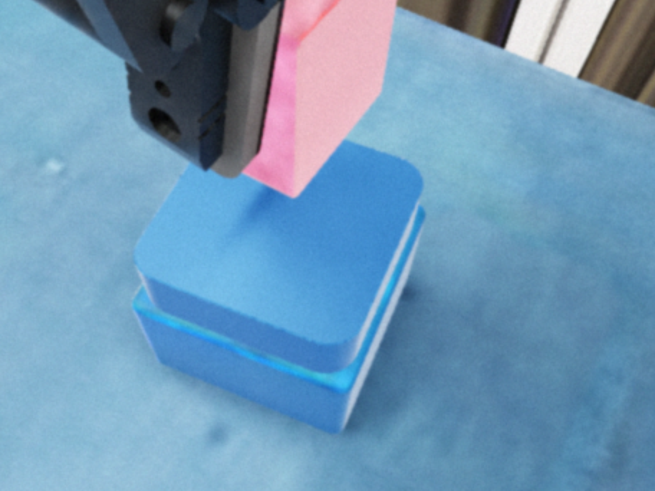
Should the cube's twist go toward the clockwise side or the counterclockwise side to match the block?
counterclockwise
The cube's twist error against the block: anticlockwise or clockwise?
The twist error is clockwise.
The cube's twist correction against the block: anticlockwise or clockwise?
The twist correction is anticlockwise.
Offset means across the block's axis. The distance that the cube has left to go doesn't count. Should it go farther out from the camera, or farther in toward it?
Farther in toward the camera, 2.7 mm.
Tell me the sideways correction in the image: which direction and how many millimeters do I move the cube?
Right, 2.2 mm
